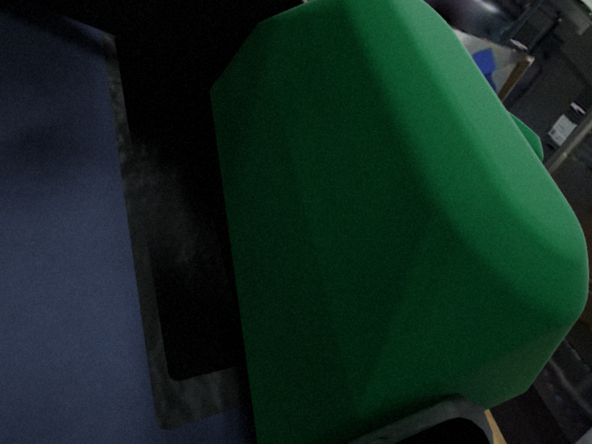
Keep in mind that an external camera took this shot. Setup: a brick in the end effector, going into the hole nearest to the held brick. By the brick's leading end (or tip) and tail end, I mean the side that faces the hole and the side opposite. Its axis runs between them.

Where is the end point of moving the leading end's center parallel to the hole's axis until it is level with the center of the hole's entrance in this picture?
(276, 261)

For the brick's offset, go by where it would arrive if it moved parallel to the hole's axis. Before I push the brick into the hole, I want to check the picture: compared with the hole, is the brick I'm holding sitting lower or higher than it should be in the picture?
lower

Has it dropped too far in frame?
Yes

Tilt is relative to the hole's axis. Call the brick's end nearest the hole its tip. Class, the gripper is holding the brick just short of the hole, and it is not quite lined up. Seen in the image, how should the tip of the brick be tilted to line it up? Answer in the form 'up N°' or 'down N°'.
up 5°

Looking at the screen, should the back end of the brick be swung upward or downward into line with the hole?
downward

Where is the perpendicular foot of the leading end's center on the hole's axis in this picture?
(245, 153)

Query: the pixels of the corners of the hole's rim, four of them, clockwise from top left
(113, 34), (242, 72), (333, 340), (169, 383)

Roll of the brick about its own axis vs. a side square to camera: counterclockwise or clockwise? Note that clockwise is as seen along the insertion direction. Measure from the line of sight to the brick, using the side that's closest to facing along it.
Clockwise

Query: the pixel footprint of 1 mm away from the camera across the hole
3.7

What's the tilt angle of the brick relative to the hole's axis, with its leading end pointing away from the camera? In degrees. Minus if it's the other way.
3

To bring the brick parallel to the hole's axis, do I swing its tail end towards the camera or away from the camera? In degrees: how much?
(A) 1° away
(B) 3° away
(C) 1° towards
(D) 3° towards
B

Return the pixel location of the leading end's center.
(307, 238)

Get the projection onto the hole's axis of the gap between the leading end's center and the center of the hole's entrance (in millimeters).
9.1

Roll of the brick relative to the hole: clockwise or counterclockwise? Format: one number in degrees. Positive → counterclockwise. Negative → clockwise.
-9

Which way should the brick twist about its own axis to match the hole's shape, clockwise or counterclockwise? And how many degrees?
9° counterclockwise

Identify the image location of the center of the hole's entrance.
(217, 179)
